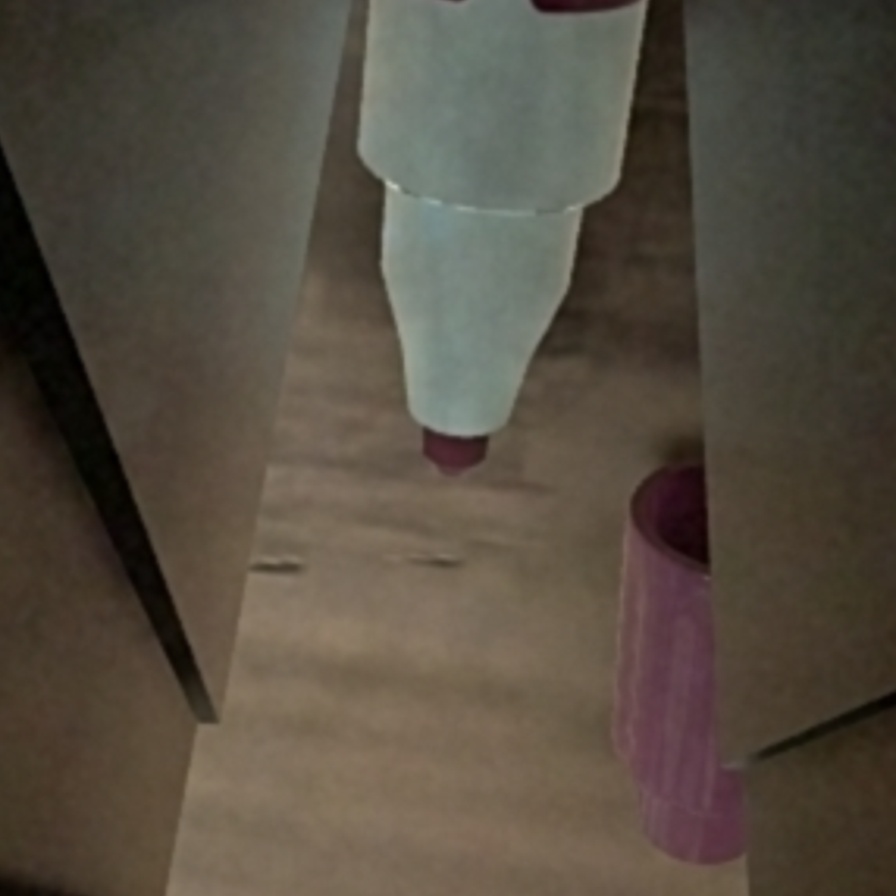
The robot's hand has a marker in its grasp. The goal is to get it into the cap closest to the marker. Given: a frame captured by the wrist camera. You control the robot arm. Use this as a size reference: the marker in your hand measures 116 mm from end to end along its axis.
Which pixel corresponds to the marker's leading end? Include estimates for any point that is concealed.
[451, 467]

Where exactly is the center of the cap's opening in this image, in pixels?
[740, 516]

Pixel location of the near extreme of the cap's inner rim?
[743, 573]

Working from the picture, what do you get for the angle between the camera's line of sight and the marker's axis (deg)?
57°

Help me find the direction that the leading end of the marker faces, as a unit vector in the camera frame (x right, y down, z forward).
[-0.10, 0.87, 0.48]

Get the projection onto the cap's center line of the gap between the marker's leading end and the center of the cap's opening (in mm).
3.5 mm

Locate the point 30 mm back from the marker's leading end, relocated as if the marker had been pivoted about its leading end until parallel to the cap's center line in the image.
[467, 74]

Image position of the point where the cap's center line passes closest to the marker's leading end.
[746, 477]

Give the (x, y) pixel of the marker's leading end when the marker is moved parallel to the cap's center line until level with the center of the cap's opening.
[450, 506]
